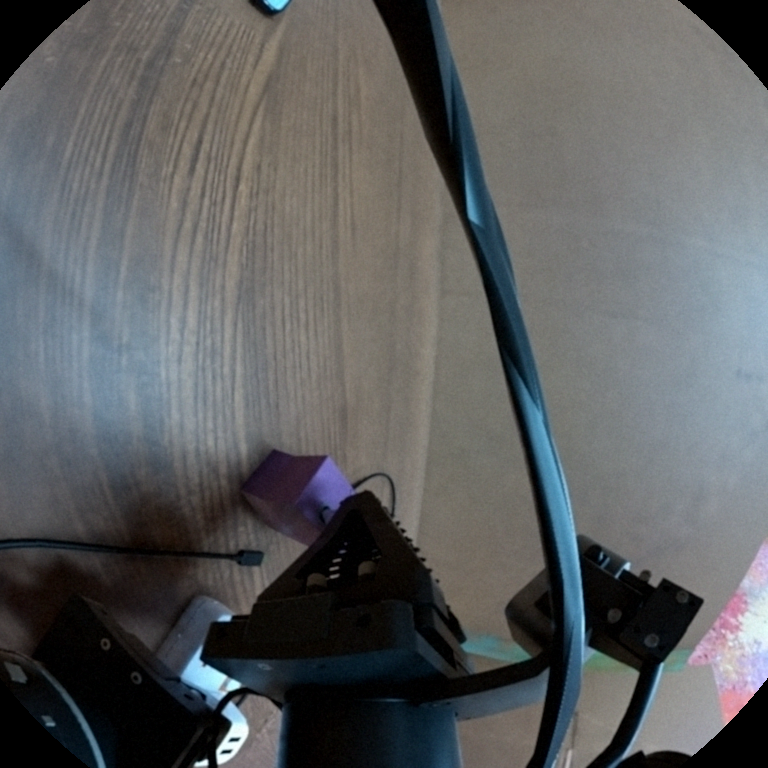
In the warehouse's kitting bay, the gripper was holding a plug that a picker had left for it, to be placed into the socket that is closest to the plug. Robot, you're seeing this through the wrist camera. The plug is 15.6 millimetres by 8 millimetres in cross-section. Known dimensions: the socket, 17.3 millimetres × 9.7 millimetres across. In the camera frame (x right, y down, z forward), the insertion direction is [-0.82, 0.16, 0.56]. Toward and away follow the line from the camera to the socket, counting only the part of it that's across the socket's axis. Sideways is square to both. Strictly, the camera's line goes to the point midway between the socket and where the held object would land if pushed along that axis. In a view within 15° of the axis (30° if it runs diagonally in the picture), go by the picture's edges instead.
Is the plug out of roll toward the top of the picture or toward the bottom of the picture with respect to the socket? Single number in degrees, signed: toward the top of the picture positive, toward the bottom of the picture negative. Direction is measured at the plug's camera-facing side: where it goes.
22.5
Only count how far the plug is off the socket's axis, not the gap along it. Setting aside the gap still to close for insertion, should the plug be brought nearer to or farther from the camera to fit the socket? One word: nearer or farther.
farther
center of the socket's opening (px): (330, 519)
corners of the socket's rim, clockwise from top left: (326, 503), (341, 521), (333, 534), (317, 517)
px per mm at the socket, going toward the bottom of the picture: 1.7
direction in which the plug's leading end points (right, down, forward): [-0.82, 0.16, 0.55]
